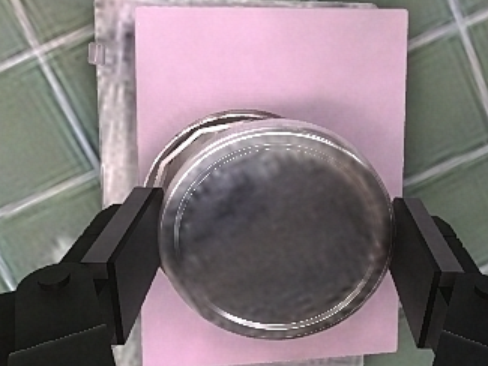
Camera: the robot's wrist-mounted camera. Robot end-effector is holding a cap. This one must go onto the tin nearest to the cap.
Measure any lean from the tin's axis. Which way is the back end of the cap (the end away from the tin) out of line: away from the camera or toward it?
Away from the camera

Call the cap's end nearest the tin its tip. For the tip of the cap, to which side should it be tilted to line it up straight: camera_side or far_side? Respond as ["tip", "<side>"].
["tip", "far_side"]

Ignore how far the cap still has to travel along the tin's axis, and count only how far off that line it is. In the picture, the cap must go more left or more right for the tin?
More left

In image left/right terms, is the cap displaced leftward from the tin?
No

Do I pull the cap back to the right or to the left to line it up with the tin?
left
